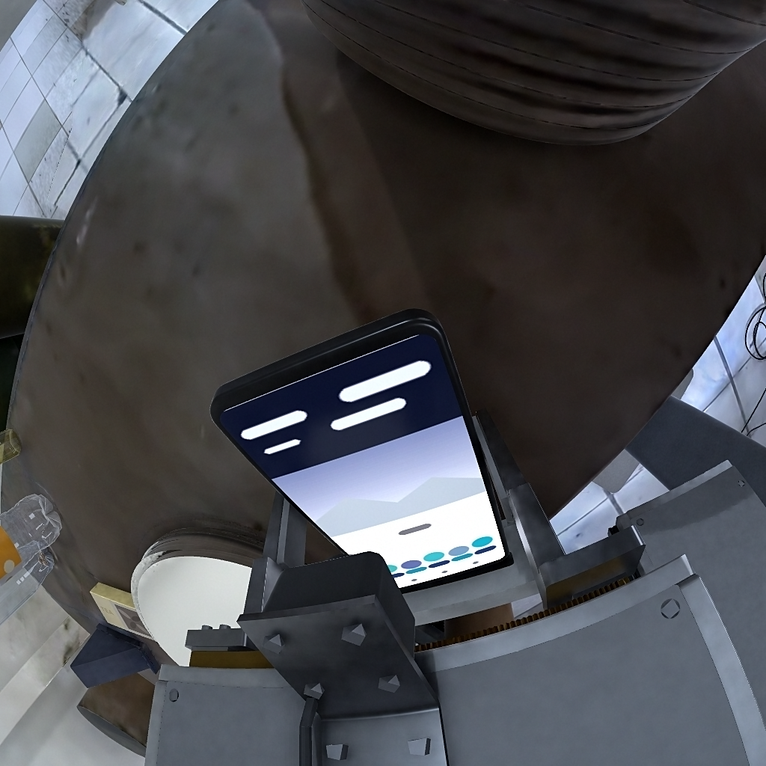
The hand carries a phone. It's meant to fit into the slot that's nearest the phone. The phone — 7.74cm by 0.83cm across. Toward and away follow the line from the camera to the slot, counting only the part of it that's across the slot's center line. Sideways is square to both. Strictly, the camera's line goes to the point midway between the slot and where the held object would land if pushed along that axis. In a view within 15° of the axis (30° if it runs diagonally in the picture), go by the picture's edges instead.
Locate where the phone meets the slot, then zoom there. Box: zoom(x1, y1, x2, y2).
zoom(180, 260, 580, 660)
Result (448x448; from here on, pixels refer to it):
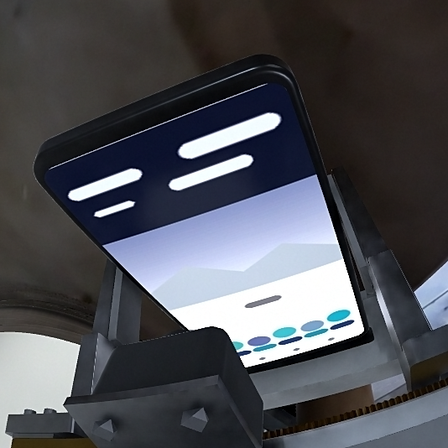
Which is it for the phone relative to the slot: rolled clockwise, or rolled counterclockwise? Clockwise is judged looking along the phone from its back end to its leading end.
counterclockwise
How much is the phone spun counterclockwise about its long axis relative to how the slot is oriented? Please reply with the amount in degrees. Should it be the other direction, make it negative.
2
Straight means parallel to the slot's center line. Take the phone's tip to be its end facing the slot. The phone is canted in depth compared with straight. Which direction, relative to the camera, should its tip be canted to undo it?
Toward the camera
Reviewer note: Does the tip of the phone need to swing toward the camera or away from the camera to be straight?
The tip needs to swing 3° toward the camera.
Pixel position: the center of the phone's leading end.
(299, 350)
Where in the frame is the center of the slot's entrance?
(302, 353)
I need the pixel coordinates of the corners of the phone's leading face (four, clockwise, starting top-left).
(238, 359), (359, 324), (363, 337), (240, 372)
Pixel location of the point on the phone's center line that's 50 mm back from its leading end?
(274, 313)
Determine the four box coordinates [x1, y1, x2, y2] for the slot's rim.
[234, 328, 373, 375]
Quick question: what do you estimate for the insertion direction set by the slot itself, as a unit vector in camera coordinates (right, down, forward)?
[0.36, 0.75, 0.55]
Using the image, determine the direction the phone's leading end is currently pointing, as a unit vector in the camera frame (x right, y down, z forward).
[0.36, 0.72, 0.60]
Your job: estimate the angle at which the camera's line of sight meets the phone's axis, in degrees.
24°
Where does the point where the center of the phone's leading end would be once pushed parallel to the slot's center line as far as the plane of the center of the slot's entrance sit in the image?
(301, 351)
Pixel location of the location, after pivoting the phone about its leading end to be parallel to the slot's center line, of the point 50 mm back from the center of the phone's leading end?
(273, 307)
